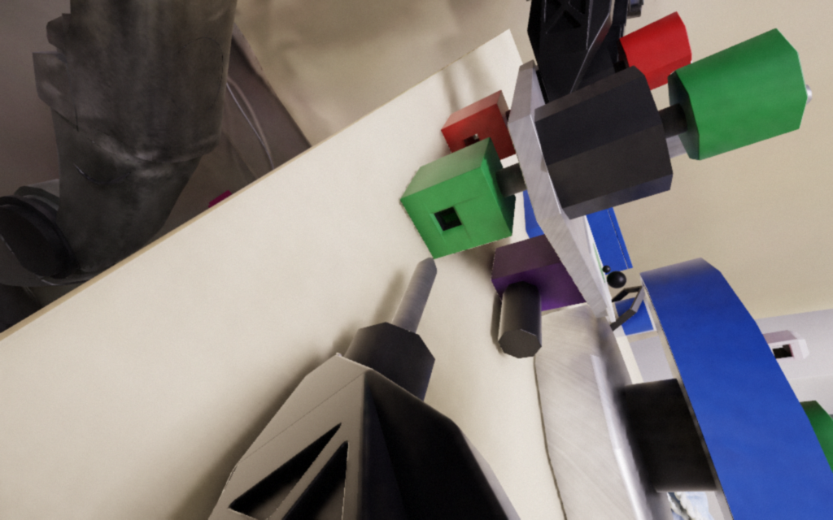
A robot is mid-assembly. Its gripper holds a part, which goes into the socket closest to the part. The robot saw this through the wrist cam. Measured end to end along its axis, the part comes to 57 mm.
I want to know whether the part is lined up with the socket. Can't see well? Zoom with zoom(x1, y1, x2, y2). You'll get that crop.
zoom(330, 160, 530, 360)
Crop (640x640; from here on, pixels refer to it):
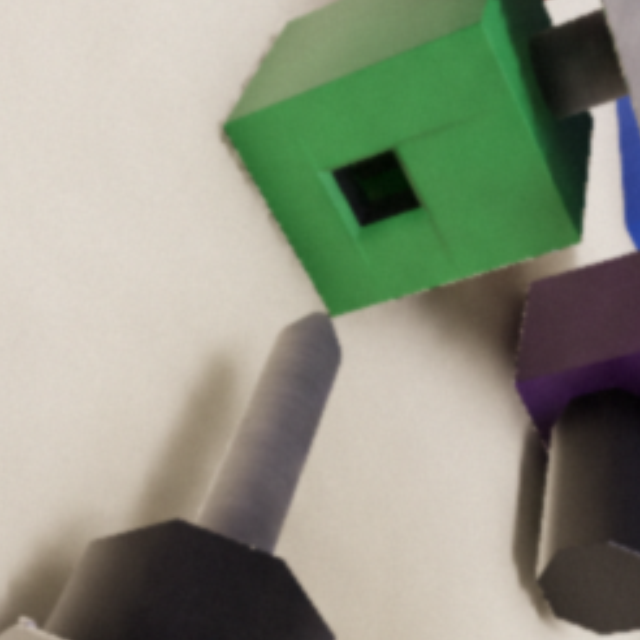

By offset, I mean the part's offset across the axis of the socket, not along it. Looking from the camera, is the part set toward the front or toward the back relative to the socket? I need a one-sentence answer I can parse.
It is set toward the front.

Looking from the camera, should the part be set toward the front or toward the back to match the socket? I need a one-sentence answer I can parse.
It should be set toward the back.

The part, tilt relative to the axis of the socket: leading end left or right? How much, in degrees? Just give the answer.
0°

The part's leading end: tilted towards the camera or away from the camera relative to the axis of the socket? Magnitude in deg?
1° away
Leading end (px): (319, 320)
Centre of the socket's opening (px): (374, 192)
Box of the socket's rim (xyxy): [327, 150, 421, 231]
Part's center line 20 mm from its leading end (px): (247, 503)
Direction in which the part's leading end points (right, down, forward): [0.25, -0.55, 0.80]
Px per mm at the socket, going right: 11.3
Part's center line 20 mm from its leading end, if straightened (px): (246, 505)
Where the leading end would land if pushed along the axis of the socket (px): (376, 177)
